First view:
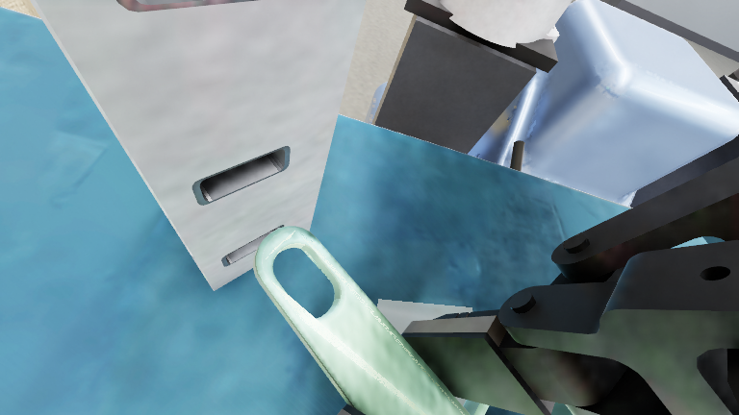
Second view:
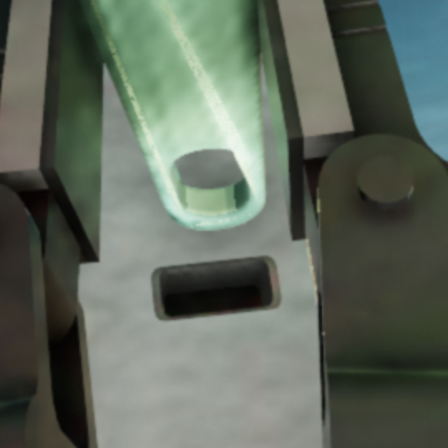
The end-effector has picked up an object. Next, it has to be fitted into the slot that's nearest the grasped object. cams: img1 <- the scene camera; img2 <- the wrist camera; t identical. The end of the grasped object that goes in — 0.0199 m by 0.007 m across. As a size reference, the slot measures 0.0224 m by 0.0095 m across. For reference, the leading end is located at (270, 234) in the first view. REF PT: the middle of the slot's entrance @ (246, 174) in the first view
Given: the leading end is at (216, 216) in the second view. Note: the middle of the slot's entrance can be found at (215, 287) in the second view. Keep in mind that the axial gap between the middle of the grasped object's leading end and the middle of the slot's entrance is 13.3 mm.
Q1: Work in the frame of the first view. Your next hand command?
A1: Swing the object's back end 14 degrees nearer to the camera, pivoting on its leading end. Roll it 2 degrees anticlockwise, as seen from its back end. Move the object 3.9 mm to the right and 10.1 mm nearer to the camera. Then push it straight in.
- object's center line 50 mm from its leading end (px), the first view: (380, 379)
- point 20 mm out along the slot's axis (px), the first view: (290, 234)
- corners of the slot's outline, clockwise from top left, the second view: (158, 270), (267, 258), (274, 305), (162, 317)
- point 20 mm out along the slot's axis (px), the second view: (218, 263)
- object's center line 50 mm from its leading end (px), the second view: (187, 41)
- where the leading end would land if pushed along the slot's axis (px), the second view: (215, 235)
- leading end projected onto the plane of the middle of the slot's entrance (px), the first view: (245, 198)
